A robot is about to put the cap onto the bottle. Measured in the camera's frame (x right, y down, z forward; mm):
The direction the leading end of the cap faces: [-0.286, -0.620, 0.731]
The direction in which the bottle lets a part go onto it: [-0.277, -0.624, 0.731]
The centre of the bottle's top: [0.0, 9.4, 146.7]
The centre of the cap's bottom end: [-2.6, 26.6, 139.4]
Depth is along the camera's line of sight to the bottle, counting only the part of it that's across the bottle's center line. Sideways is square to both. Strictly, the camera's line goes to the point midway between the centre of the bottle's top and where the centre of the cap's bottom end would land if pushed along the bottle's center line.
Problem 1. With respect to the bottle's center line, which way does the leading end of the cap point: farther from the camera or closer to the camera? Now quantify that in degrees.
0°
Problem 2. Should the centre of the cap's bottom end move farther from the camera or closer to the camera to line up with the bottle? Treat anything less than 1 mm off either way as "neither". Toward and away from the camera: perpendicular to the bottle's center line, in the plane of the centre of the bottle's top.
closer
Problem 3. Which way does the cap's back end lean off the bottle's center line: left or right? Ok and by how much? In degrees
right, 1°
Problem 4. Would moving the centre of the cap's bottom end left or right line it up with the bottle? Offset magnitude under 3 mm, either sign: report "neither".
right
